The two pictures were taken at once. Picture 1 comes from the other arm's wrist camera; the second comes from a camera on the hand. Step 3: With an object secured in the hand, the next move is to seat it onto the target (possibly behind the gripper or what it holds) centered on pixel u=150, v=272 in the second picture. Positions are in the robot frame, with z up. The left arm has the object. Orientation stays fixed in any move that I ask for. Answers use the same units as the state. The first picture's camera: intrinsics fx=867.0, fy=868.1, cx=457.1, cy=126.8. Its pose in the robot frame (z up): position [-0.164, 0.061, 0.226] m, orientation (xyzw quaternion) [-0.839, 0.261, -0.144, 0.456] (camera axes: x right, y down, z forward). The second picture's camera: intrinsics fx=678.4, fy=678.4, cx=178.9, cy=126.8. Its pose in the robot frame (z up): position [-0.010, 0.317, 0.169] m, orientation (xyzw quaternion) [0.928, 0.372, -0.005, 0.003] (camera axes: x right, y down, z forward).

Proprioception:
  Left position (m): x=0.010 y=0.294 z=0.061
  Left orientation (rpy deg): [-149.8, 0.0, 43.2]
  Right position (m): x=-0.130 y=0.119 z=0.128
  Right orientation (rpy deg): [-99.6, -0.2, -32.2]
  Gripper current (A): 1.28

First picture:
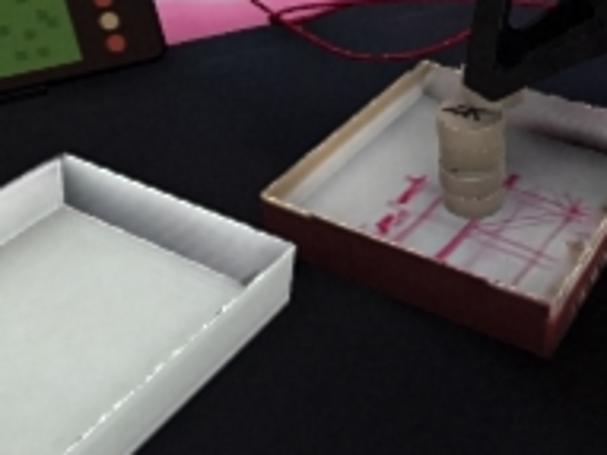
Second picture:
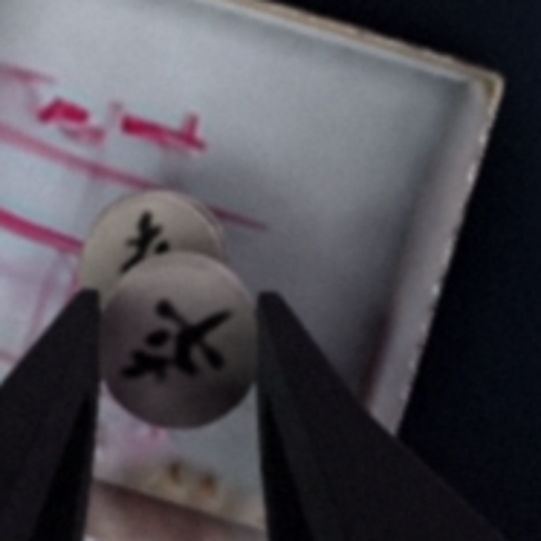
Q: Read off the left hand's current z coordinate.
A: 0.061
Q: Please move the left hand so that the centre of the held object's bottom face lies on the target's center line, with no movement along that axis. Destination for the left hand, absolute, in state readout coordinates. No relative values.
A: x=0.001 y=0.296 z=0.061
